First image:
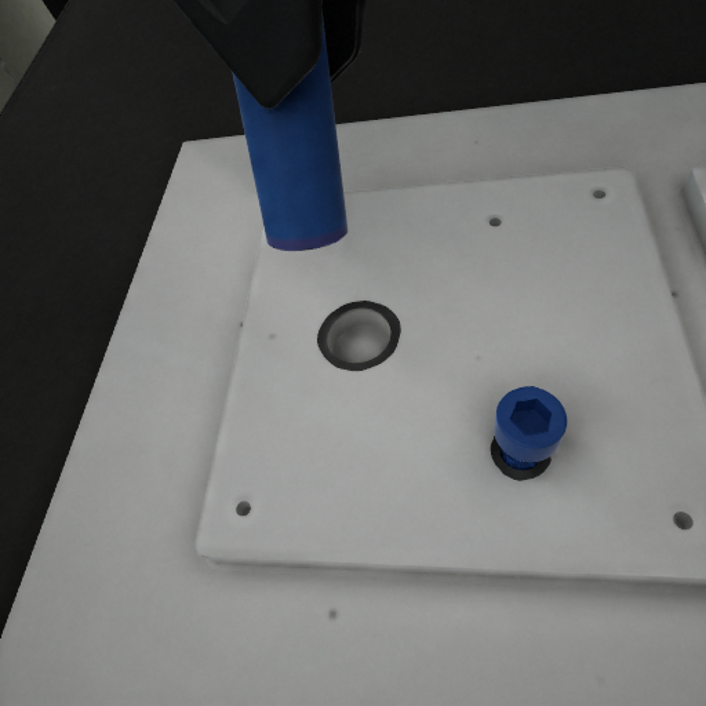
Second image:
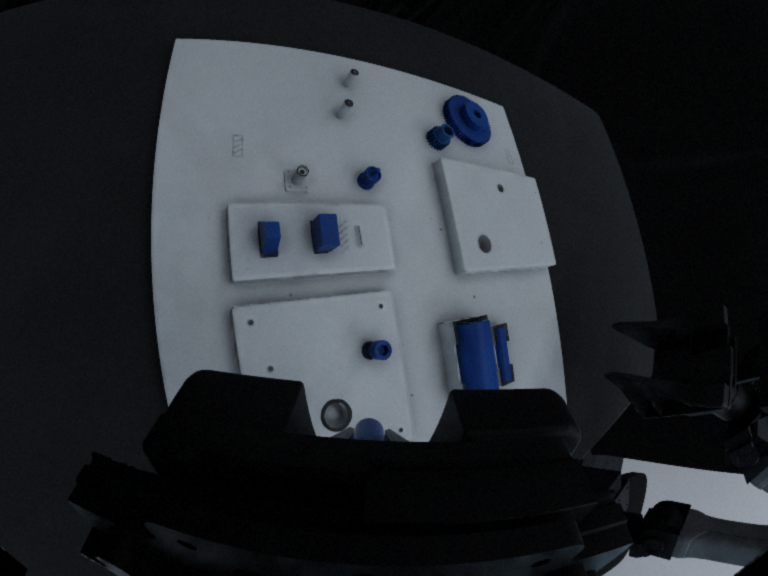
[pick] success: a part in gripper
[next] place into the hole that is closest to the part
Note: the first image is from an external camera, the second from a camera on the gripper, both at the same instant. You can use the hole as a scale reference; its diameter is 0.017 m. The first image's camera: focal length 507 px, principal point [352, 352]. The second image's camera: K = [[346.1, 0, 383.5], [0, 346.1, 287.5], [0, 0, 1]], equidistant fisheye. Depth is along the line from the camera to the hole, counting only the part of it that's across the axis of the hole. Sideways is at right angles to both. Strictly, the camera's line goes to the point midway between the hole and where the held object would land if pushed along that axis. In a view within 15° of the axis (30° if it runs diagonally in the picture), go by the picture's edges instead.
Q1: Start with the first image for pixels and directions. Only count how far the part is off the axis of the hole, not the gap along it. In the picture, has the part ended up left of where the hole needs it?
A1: Yes

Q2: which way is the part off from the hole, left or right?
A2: left

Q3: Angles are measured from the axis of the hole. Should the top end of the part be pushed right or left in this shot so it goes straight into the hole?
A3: Left.

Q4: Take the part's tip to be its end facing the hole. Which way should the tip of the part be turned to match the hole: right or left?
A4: Right

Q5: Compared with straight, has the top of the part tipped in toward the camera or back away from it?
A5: It has tipped 27 degrees back away from the camera.

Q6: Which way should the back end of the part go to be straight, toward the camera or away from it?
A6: Toward the camera, by 27°.

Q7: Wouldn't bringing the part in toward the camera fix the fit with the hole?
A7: No

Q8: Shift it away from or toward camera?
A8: Away
